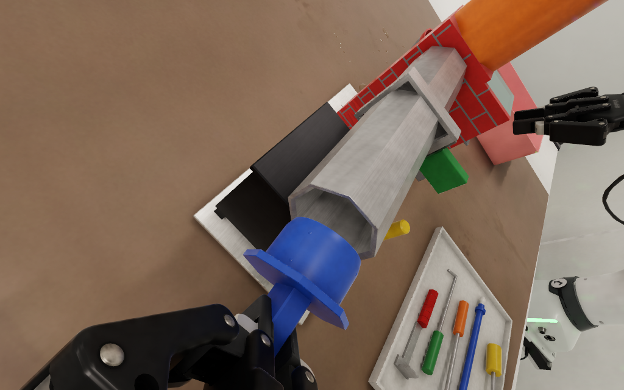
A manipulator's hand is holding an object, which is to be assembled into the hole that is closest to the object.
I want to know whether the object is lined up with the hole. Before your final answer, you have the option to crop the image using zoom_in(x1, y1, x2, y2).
zoom_in(210, 140, 430, 360)
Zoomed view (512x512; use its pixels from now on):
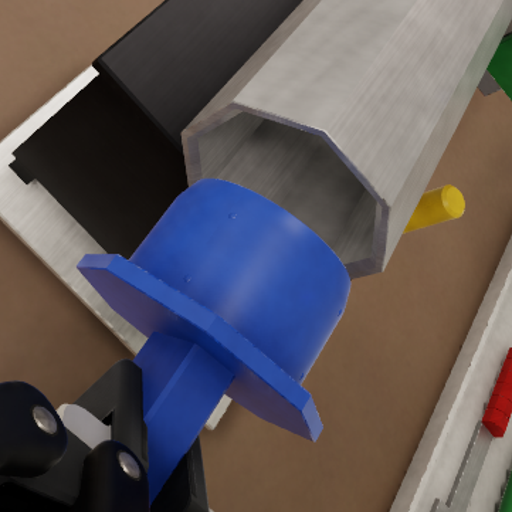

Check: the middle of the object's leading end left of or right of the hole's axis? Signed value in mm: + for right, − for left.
+3.2

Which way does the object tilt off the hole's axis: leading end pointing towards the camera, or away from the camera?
Towards
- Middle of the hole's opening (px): [279, 201]
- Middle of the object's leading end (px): [269, 238]
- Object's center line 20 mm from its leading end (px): [224, 305]
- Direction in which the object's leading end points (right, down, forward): [0.56, -0.73, 0.40]
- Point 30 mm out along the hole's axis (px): [219, 286]
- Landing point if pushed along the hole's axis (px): [289, 208]
